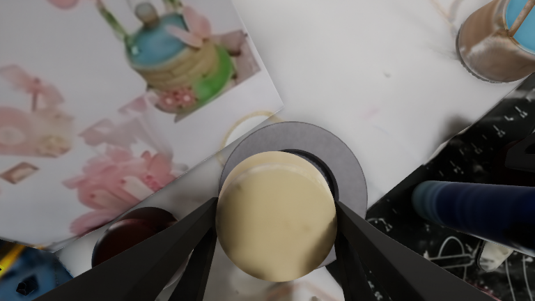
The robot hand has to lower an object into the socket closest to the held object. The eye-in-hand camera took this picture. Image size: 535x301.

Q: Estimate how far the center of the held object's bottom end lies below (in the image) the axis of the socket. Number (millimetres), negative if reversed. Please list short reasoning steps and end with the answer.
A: Leading end at [275, 206], socket at [292, 194]
Gap along the axis ≈ 34.2 mm
Pushed straight in, it lands at [275, 200]
Its miss has a component of 5.9 px toward the bottom of the picture
Scale that way ≈ 1.39 px/mm
Offset = 5.9 / 1.39 = 4.2 mm
So: +4.2
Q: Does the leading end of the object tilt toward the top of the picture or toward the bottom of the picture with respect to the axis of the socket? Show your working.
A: Leading end at [275, 206]
20 mm back along its center line: [275, 219]
If it were straight, that would be at [275, 212]
The difference has a component of 6.7 px toward the bottom of the picture
At about 2.09 px/mm, that's 6.7 / 2.09 = 3.2 mm
Its tail end leans asin(3.2 / 20) = 9° that way, so its leading end points toward the top of the picture
So: up
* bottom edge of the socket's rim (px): [292, 242]
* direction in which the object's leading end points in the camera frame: [0.04, -0.05, 1.00]
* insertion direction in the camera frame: [0.04, 0.11, 0.99]
